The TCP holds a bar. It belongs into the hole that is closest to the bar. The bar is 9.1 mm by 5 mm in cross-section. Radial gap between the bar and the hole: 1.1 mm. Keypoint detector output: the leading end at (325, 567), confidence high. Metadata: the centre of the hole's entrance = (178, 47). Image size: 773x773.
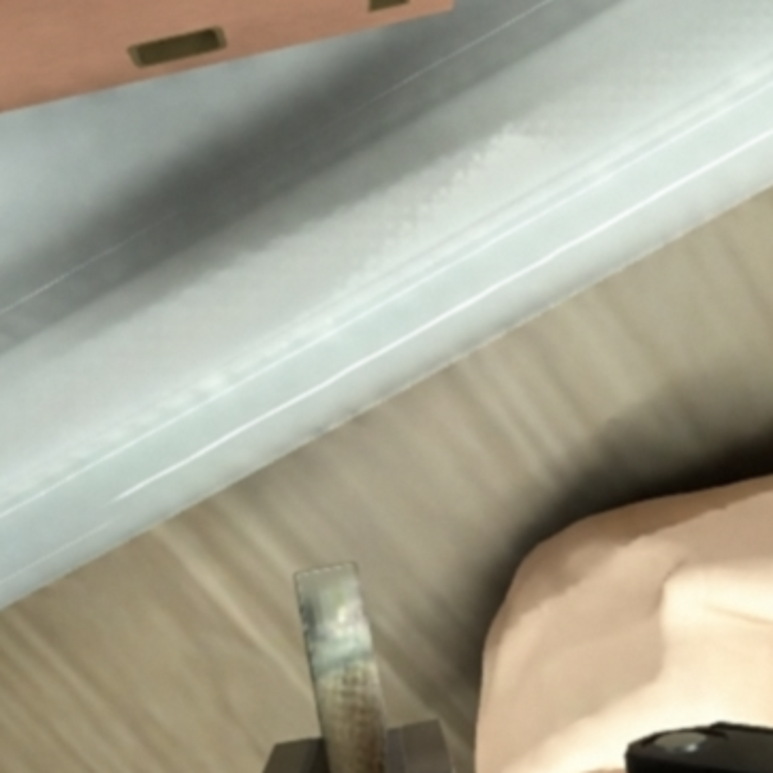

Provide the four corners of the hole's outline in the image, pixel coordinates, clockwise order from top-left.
(133, 47), (214, 28), (220, 48), (143, 65)
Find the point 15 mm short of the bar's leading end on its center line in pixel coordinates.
(344, 674)
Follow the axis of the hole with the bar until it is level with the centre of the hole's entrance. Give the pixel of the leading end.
(204, 47)
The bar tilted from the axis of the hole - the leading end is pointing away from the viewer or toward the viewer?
Away
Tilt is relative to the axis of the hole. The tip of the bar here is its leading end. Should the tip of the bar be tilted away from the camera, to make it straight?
No
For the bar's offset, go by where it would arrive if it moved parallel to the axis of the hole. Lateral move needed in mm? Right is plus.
-3.6 mm
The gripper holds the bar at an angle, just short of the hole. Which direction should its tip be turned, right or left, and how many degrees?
Left, 3 degrees
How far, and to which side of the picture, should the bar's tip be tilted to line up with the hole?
3° to the left
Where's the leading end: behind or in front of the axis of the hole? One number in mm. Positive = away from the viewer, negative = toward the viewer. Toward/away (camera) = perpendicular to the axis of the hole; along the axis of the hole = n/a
1.8
